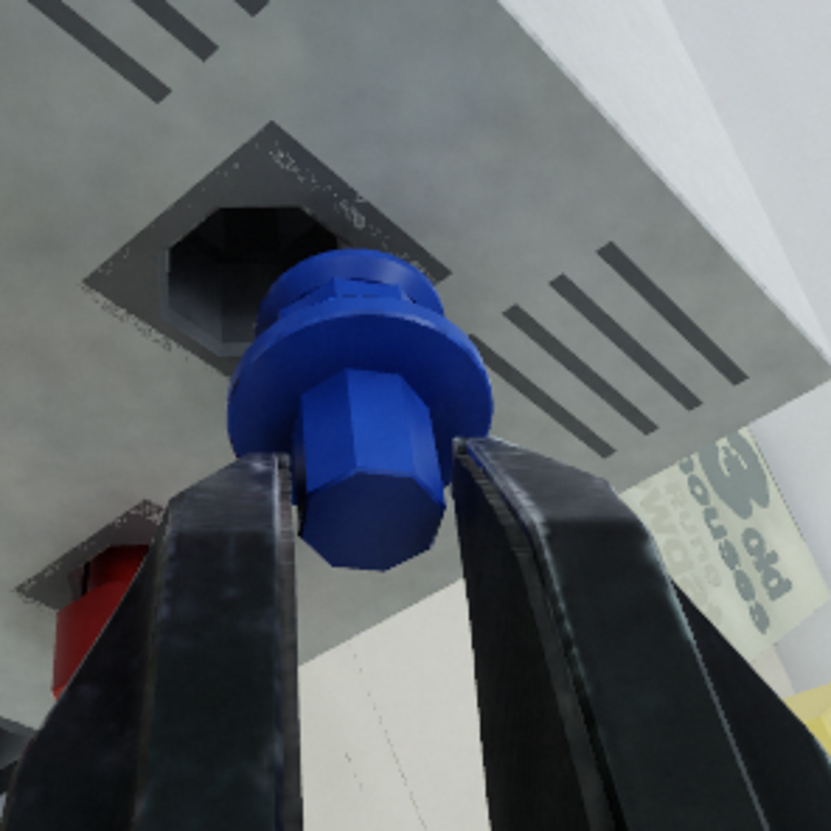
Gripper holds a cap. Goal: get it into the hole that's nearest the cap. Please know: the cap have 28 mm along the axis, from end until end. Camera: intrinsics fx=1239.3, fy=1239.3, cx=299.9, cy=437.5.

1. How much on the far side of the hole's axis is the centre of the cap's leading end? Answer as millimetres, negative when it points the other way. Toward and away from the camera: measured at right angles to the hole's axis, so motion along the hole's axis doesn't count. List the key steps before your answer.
Leading end at (348, 318), hole at (258, 282)
Gap along the axis ≈ 10.4 mm
Pushed straight in, it lands at (338, 247)
Its miss has a component of 26.8 px towards the camera
Scale that way ≈ 7.37 px/mm
Offset = 26.8 / 7.37 = 3.6 mm
Answer: -3.6
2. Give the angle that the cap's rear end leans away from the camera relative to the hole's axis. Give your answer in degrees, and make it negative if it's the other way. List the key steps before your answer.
If it were straight, the cap would be seen about 44° from end-on
It's seen about 35° from end-on
Its rear end leans 44 - 35 = 9° towards the camera, so its leading end points away from the camera
Answer: -9
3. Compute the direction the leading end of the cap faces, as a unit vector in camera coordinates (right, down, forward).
[-0.04, -0.65, 0.76]
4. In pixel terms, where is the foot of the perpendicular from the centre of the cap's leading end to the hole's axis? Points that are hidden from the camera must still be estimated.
(263, 354)
